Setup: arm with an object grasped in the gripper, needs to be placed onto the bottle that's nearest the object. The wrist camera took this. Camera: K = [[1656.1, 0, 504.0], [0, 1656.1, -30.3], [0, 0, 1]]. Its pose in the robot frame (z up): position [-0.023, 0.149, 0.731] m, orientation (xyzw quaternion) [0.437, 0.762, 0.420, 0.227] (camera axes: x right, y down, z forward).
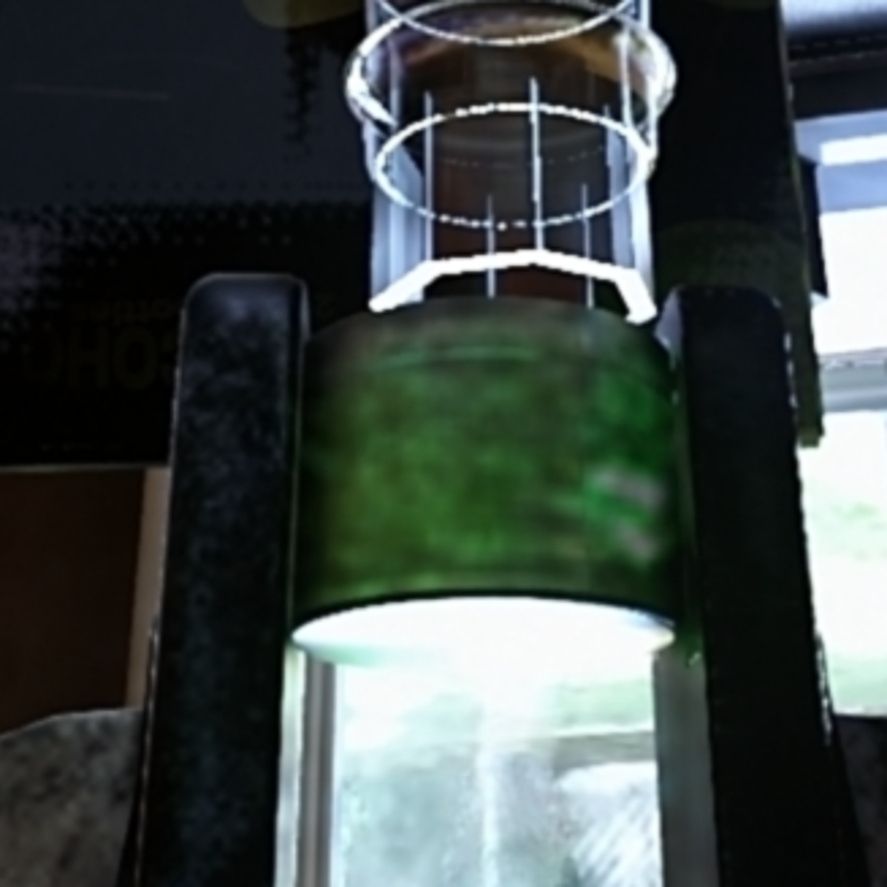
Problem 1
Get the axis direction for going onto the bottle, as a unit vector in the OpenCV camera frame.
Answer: [-0.02, -0.84, 0.54]

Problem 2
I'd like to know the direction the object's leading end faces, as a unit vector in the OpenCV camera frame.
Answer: [-0.01, -0.84, 0.54]

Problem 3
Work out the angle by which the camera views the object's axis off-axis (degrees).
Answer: 70.7°

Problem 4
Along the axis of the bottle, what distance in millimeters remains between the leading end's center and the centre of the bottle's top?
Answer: 6 mm

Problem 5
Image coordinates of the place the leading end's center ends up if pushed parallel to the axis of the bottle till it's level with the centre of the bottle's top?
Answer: (482, 284)

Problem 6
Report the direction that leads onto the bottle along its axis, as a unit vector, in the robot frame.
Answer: [0.00, 0.00, -1.00]

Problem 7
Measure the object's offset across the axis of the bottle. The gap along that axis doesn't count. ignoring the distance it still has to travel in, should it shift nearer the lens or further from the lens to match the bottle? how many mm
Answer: further from the lens, 5 mm

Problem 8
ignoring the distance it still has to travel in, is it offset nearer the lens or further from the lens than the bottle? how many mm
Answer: nearer the lens, 5 mm

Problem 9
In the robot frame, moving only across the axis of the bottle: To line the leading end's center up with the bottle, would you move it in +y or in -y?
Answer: +y

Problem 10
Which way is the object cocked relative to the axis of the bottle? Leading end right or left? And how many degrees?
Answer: Right, 0.5°

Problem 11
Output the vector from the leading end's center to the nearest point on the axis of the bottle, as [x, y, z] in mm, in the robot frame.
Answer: [2.9, 4.4, 0.0]
